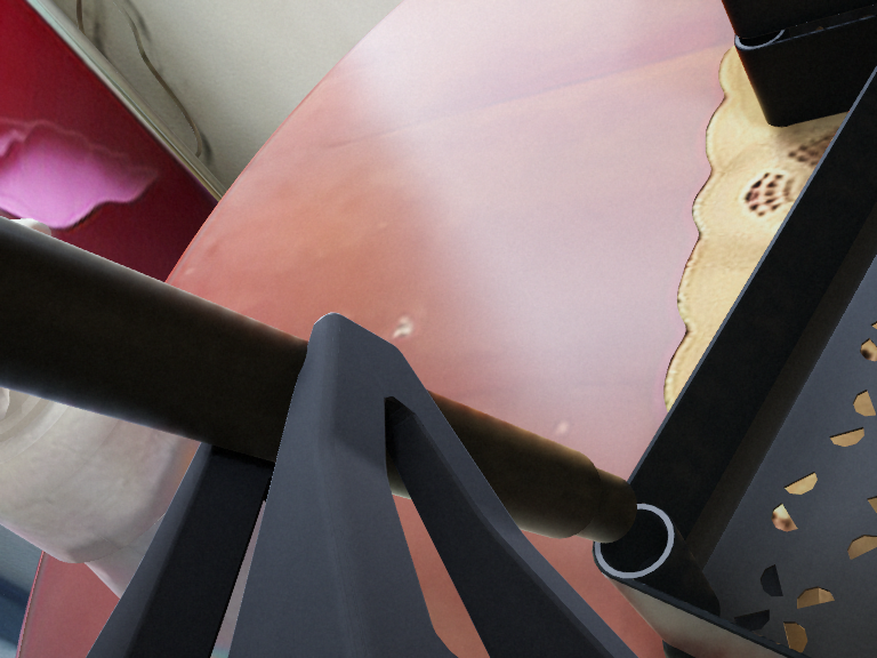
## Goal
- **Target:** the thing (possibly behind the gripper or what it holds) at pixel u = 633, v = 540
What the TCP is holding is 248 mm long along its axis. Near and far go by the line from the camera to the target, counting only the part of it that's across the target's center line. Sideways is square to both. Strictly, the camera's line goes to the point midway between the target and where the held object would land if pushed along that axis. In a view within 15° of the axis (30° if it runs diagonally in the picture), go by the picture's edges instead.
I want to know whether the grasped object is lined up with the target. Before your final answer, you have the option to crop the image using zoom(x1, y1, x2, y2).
zoom(480, 330, 800, 650)
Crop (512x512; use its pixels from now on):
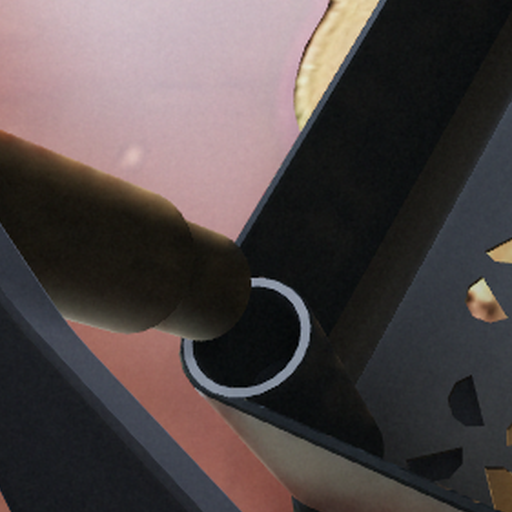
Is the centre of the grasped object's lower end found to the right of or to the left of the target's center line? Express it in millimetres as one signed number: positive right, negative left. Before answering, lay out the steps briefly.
Bottom at (204, 286), target at (245, 336)
Gap along the axis ≈ 13.4 mm
Pushed straight in, it lands at (242, 338)
Its miss has a component of 4.0 px left
Scale that way ≈ 7.73 px/mm
Offset = 4.0 / 7.73 = 0.5 mm
So: -0.5
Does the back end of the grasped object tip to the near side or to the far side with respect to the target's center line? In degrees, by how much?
near side, 12°
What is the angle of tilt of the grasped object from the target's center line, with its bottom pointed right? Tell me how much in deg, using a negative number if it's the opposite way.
17
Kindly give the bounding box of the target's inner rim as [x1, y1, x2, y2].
[194, 288, 298, 386]
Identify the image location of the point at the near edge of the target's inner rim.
(273, 375)
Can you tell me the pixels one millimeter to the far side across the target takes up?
6.6
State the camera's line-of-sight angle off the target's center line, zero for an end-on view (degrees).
35°
